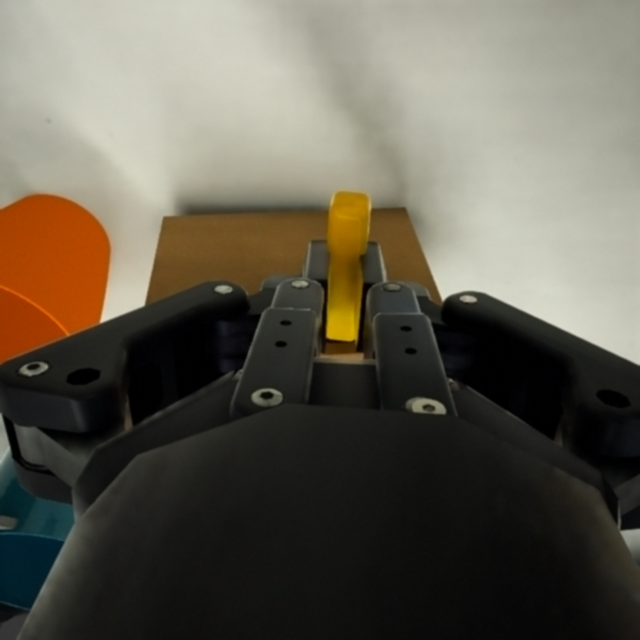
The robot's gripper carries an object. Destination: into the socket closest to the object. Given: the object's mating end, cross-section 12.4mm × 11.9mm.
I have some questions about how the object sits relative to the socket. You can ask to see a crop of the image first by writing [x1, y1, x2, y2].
[250, 200, 410, 360]
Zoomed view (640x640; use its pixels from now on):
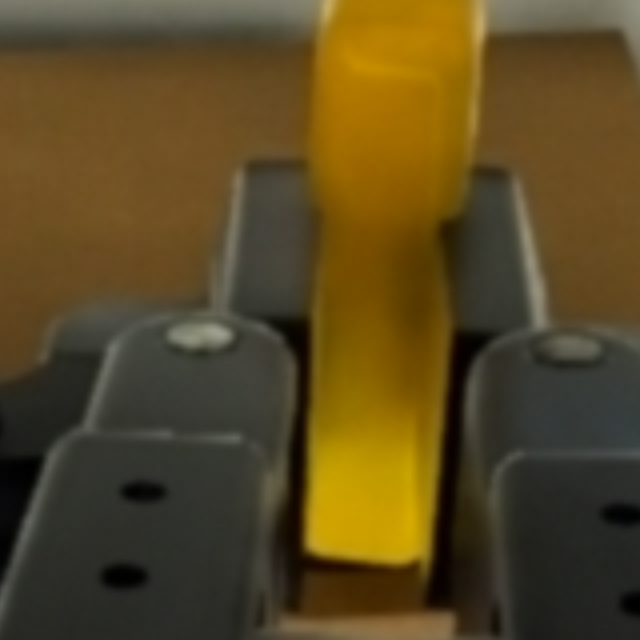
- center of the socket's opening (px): x=360, y=517
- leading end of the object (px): x=365, y=527
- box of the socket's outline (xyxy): [277, 464, 446, 573]
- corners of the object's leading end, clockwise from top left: x=311, y=479, x=432, y=491, x=421, y=578, x=295, y=564
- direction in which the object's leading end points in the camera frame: [-0.02, 0.73, 0.68]
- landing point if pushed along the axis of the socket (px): x=364, y=540
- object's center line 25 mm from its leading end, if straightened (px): x=376, y=299

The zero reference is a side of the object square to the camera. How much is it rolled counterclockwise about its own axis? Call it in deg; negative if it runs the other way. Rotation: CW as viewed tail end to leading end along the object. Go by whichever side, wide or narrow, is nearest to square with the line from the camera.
-3

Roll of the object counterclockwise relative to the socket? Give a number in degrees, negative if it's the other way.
-13

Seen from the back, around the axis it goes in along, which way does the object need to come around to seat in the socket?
Counterclockwise

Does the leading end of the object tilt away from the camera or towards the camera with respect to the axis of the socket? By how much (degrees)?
1° away

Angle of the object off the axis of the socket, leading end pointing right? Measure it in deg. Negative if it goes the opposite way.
-1

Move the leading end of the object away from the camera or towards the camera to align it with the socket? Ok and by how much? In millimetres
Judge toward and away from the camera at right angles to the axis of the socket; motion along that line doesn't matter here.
2.9 mm away

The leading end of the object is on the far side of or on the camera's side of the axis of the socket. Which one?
camera's side

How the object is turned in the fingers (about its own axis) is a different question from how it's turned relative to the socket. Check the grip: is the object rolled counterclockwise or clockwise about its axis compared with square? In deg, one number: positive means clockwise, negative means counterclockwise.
+5
